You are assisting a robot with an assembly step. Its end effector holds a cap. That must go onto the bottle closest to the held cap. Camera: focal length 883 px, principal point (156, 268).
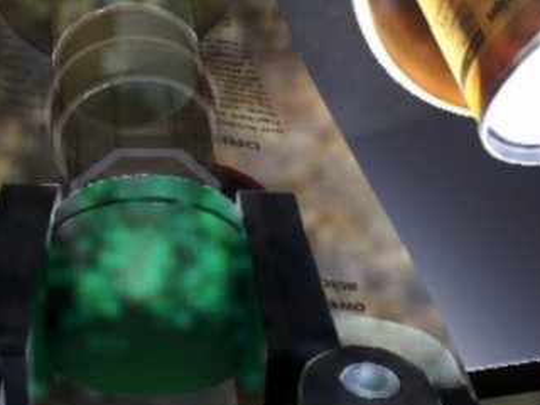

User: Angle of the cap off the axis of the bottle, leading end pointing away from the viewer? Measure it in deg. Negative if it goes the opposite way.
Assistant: -11

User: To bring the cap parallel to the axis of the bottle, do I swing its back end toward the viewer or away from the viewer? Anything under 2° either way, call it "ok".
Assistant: toward

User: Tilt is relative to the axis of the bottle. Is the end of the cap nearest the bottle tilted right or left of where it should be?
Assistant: right

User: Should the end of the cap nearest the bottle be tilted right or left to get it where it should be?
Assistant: left
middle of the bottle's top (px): (143, 206)
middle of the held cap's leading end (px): (148, 233)
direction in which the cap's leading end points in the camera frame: [0.01, -0.85, 0.52]
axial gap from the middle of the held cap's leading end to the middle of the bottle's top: 5.1 mm
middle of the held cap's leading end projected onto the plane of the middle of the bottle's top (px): (145, 206)
